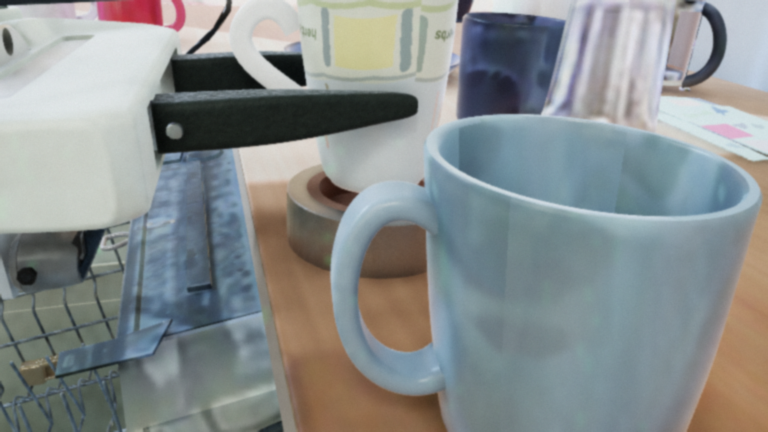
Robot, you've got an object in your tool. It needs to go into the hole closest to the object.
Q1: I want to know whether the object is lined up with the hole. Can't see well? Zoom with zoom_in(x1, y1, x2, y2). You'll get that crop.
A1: zoom_in(260, 0, 610, 350)
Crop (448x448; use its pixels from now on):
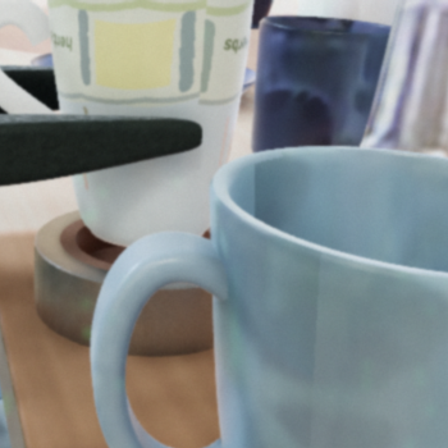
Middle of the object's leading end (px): (147, 226)
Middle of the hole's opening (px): (147, 240)
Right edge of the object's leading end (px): (208, 227)
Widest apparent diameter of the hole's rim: 145 px
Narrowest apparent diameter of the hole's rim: 53 px
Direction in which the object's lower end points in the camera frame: [-0.02, 0.91, 0.41]
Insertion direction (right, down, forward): [-0.06, 0.91, 0.41]
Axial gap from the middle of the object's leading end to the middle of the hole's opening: 5.8 mm
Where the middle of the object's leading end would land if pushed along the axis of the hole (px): (146, 240)
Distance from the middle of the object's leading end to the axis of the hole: 0.4 mm
